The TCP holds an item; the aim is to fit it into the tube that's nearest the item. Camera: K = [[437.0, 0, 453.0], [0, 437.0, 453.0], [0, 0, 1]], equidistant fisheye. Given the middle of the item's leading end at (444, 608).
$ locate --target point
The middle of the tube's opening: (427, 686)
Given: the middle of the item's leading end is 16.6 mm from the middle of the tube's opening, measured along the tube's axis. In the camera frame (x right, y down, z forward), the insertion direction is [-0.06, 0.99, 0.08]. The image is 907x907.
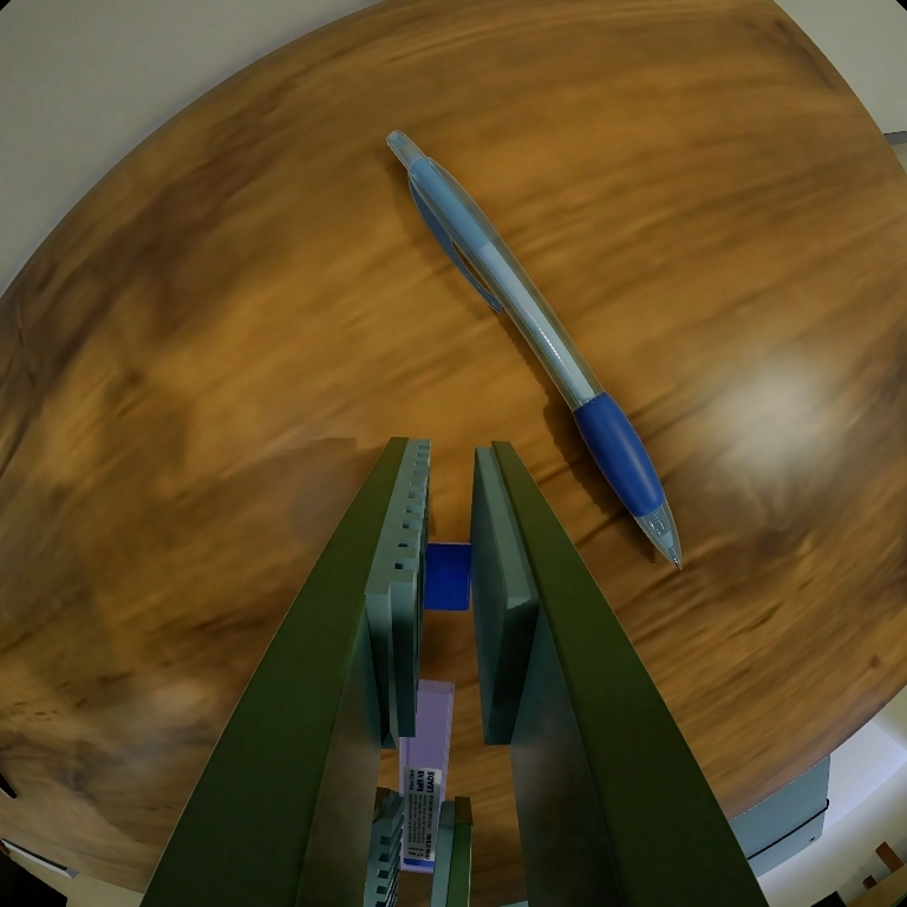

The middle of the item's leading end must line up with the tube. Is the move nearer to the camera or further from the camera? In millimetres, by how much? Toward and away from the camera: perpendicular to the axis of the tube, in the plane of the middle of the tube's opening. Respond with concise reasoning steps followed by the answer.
Leading end at (444, 608), tube at (427, 686)
Gap along the axis ≈ 16.6 mm
Pushed straight in, it lands at (439, 679)
Its miss has a component of 7.4 px further from the camera
Scale that way ≈ 2.7 px/mm
Offset = 7.4 / 2.7 = 2.7 mm
=> Nearer, 2.7 mm
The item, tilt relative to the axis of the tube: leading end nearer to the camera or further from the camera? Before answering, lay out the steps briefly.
If it were straight, the item would be seen about 65° from end-on
It's seen about 76° from end-on
Its tail end leans 76 - 65 = 11° further from the camera, so its leading end points nearer to the camera
=> Nearer
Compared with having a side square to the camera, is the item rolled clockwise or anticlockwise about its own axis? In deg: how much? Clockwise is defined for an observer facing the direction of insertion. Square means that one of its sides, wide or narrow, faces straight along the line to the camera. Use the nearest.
Anticlockwise, 2 degrees
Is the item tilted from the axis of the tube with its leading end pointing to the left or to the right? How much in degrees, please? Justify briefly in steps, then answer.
Leading end at (444, 608)
10 mm back along its center line: (446, 557)
If it were straight, that would be at (447, 559)
The difference has a component of 1.1 px to the left
At about 5.37 px/mm, that's 1.1 / 5.37 = 0.2 mm
Its tail end leans asin(0.2 / 10) = 1° that way, so its leading end points to the right
=> Right, 1 degree
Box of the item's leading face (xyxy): [419, 605, 469, 611]
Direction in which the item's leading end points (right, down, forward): [-0.04, 0.99, -0.12]
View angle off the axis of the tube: 55 degrees
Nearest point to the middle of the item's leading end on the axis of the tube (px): (431, 613)
